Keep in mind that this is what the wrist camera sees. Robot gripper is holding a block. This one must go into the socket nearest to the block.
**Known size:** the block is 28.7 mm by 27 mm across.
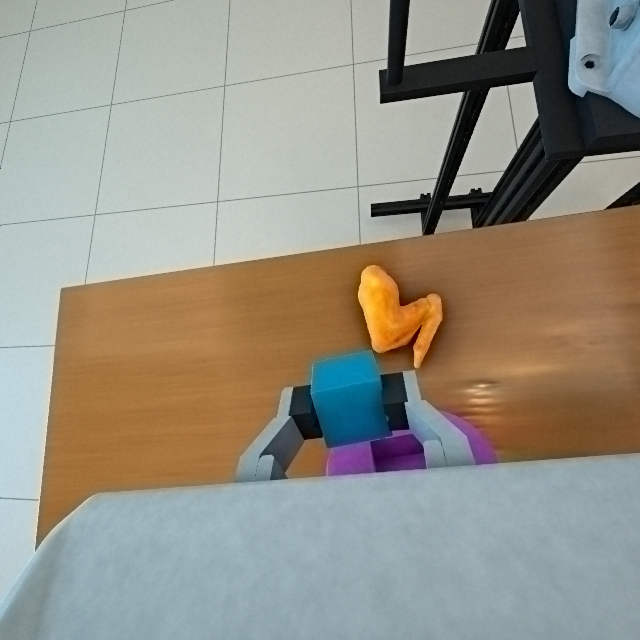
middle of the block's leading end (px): [356, 423]
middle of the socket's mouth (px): [405, 457]
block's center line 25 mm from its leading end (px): [345, 376]
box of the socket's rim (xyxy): [369, 430, 450, 489]
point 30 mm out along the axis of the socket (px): [395, 407]
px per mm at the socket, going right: 2.1
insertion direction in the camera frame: [0.24, 0.91, 0.34]
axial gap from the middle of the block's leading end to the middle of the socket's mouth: 26.9 mm
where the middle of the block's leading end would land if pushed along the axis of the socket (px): [368, 467]
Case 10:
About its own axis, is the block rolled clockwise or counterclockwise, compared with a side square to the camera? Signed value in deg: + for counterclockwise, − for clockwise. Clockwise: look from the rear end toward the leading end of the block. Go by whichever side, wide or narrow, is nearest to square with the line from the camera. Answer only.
-4
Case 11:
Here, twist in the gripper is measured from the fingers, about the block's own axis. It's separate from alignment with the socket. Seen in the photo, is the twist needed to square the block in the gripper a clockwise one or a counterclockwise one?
It's a clockwise twist.
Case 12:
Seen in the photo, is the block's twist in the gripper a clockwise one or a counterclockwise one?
It's a counterclockwise twist.
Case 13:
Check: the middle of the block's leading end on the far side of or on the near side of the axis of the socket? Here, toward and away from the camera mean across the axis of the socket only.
near side
